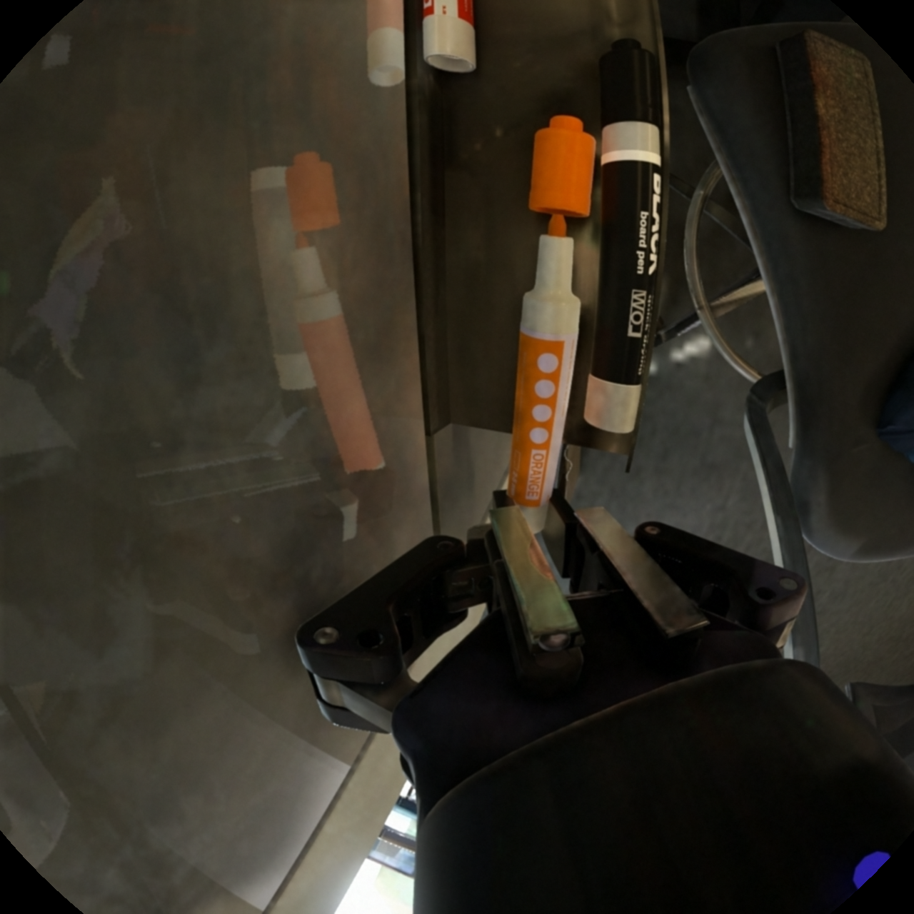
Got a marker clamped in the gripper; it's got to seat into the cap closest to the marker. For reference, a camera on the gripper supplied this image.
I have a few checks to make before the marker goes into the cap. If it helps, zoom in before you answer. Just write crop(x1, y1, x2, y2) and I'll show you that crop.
crop(460, 180, 620, 340)
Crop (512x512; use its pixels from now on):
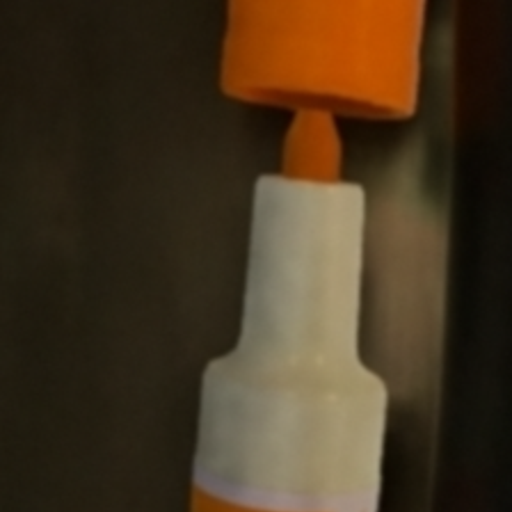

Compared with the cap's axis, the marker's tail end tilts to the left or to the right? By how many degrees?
right, 2°

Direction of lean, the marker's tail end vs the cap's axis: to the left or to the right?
right

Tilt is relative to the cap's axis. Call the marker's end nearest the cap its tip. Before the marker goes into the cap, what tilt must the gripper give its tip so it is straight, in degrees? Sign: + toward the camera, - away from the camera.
-6°

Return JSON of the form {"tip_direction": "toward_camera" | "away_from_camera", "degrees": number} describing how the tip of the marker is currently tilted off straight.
{"tip_direction": "toward_camera", "degrees": 6}

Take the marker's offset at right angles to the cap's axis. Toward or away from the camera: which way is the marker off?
Toward the camera
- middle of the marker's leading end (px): x=314, y=110
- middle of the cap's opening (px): x=316, y=102
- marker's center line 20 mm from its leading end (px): x=300, y=329
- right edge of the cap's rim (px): x=392, y=113
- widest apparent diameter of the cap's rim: 150 px
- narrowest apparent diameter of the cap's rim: 16 px
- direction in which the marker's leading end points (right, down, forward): [0.00, -0.82, -0.57]
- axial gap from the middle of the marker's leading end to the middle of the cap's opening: 2 mm
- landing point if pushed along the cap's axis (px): x=316, y=90
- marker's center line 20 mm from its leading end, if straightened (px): x=291, y=330
